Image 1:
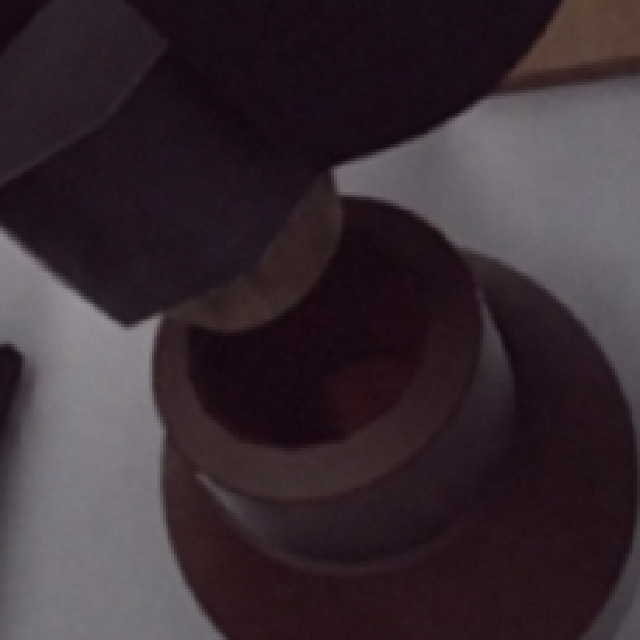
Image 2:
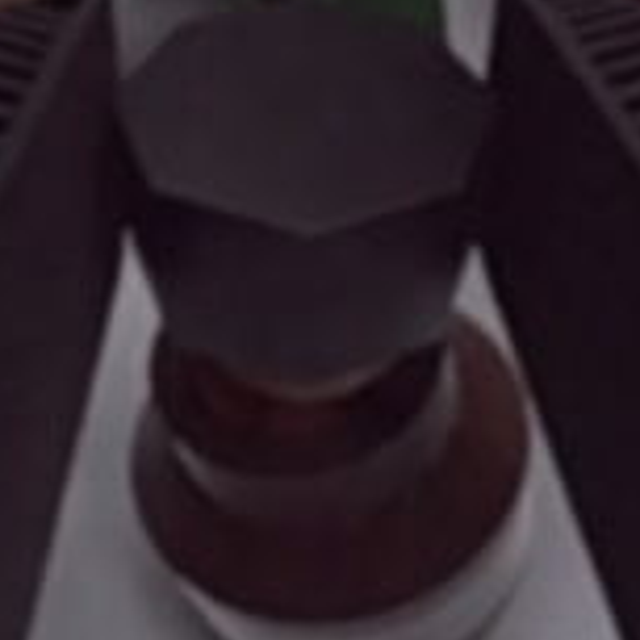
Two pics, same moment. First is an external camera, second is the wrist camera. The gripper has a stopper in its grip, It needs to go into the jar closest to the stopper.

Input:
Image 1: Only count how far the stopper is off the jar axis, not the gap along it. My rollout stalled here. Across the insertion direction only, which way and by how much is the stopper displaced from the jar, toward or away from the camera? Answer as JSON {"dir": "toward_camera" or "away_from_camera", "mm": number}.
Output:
{"dir": "away_from_camera", "mm": 4.4}
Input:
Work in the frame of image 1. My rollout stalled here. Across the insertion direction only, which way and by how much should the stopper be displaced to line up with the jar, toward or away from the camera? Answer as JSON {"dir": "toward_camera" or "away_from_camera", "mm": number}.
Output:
{"dir": "toward_camera", "mm": 4.4}
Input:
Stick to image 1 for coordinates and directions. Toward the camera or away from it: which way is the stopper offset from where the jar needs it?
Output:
Away
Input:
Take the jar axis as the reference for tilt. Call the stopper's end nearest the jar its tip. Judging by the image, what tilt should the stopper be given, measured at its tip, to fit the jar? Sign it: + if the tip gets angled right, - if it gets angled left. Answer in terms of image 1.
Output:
-9°
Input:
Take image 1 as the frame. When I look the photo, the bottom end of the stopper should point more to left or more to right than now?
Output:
left
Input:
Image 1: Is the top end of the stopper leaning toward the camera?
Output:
No
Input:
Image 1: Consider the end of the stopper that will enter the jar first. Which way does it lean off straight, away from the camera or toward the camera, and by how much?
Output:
Toward the camera, 6°
